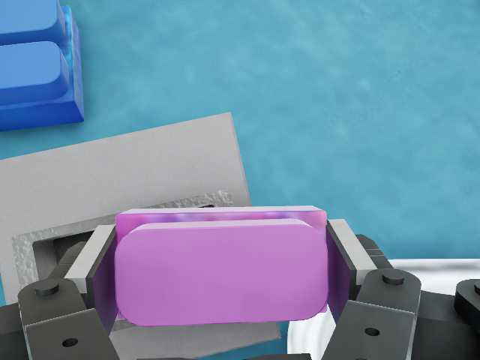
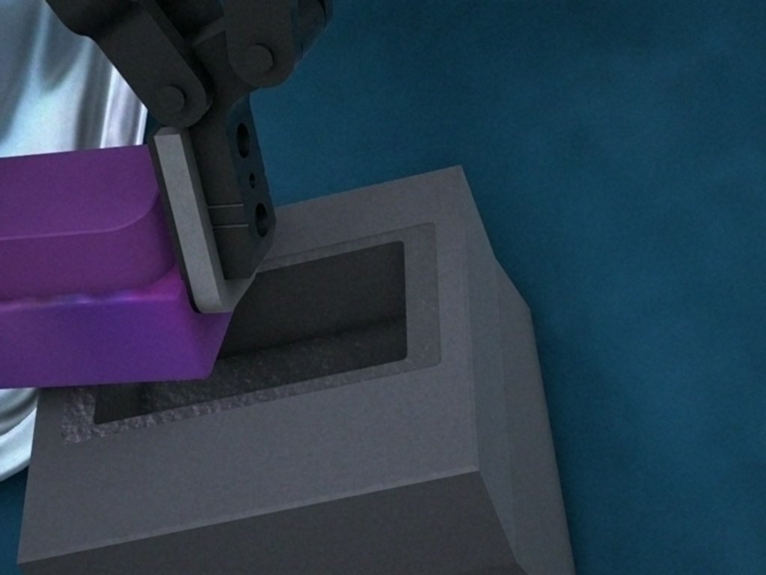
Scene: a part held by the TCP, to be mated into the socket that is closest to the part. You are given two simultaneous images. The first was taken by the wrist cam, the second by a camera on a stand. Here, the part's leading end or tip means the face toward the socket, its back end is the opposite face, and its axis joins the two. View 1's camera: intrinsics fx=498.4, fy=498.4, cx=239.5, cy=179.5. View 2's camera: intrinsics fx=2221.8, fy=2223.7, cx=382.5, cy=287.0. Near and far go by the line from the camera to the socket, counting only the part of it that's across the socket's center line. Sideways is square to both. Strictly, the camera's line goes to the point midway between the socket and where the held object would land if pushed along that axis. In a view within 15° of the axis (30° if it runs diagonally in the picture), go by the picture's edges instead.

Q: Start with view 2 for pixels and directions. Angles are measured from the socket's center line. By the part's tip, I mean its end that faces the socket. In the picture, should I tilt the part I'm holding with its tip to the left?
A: No
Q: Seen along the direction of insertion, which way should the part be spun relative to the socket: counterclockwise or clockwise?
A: It should be spun counterclockwise.
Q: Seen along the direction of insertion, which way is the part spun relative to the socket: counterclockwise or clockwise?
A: It's spun clockwise.
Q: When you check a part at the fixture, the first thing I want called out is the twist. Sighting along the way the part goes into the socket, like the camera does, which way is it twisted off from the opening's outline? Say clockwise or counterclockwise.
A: clockwise
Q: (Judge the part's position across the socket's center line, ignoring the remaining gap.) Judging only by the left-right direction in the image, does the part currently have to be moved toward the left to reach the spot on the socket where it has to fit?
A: No
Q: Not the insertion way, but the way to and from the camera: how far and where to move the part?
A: 13.4 mm closer to the camera
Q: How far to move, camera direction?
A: 13.4 mm toward the camera.
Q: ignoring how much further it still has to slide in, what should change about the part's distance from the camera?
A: make it closer
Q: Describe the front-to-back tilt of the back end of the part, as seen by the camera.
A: Leaning away from the camera
